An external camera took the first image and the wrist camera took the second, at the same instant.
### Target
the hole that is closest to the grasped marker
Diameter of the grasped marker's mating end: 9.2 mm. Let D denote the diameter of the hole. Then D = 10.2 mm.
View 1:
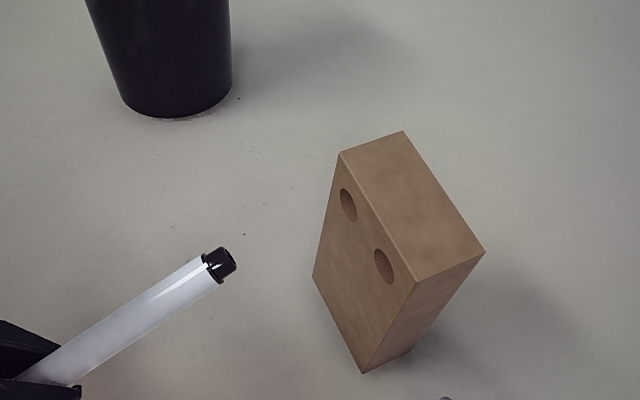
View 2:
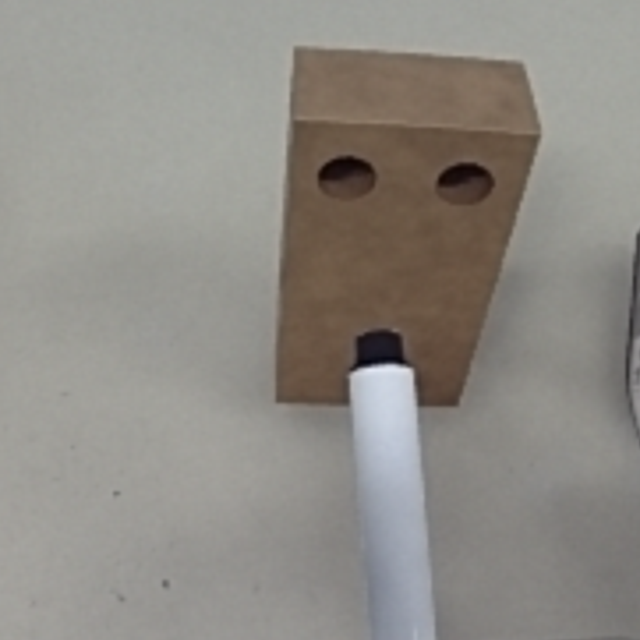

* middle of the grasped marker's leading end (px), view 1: (230, 256)
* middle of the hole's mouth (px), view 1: (348, 205)
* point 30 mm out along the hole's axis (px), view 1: (248, 243)
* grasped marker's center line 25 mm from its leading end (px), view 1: (148, 311)
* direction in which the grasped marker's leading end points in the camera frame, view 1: [0.83, -0.55, 0.01]
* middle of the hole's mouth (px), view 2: (346, 179)
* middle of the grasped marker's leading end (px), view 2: (377, 335)
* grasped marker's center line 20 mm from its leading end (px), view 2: (389, 470)
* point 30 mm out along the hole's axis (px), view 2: (354, 313)
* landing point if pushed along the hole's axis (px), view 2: (365, 169)
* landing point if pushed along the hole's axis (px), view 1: (354, 209)

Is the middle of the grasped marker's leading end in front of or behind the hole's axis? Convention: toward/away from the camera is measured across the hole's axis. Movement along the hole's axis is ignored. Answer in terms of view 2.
in front

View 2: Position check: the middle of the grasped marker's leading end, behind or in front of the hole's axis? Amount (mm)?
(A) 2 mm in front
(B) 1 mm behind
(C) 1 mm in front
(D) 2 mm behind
A

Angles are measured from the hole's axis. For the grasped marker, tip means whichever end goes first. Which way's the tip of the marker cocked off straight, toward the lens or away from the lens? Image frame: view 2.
Toward

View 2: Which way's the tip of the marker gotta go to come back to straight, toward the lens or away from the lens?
Away

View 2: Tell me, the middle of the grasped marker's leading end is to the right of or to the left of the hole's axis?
right

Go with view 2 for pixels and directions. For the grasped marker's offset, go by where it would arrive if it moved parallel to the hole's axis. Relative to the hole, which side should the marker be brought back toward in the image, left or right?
Left

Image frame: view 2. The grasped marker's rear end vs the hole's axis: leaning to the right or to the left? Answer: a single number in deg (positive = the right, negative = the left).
+0.9
